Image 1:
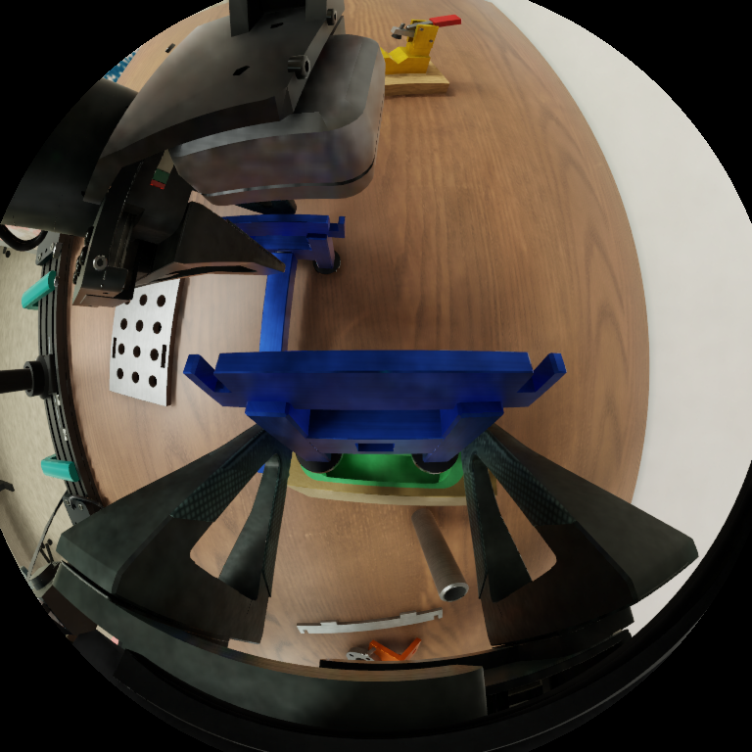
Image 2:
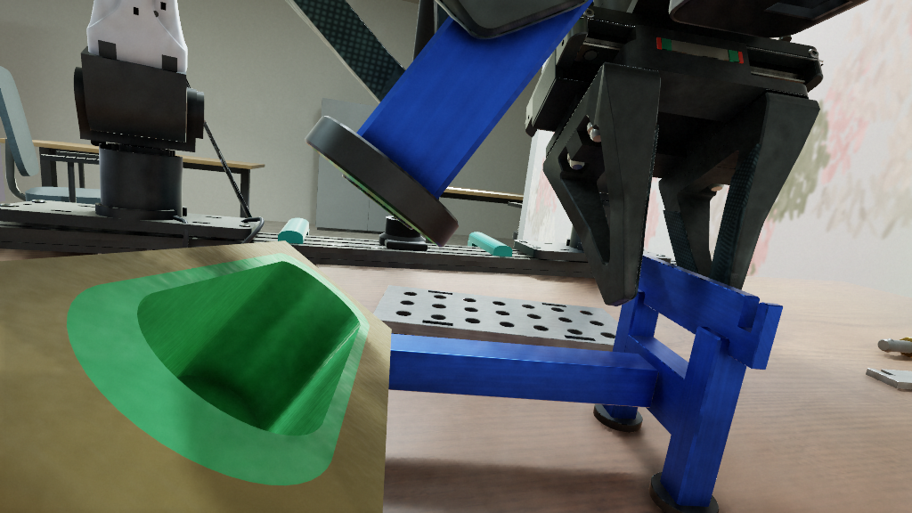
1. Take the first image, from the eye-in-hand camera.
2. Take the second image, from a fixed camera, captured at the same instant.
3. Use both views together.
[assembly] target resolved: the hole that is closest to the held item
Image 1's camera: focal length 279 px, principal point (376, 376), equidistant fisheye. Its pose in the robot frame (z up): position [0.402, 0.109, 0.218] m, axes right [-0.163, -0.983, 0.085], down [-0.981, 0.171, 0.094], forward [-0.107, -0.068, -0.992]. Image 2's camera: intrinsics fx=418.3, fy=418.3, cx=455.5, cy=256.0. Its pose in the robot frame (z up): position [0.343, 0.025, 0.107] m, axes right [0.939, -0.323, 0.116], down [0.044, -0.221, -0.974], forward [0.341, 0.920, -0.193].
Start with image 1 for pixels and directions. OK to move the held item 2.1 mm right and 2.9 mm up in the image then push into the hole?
Not yet. Tilt the held item's back end 4° up in the image, pivoting on its leading end. Roll it 4° clockwise, as seen from its back end. Then make that move, and slide it straight in.
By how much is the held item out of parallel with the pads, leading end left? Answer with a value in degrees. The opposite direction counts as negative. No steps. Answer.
0
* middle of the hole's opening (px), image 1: (382, 458)
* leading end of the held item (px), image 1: (376, 451)
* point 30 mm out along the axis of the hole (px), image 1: (381, 442)
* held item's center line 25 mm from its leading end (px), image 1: (375, 437)
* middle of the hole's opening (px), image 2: (295, 315)
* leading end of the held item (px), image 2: (376, 201)
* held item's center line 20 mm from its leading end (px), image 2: (440, 120)
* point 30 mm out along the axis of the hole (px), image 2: (403, 195)
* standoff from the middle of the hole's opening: 25.9 mm
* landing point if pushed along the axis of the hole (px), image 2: (285, 303)
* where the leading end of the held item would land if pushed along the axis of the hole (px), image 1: (378, 464)
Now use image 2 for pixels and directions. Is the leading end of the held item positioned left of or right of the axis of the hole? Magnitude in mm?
2.9 mm left
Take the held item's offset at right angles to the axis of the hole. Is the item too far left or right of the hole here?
left
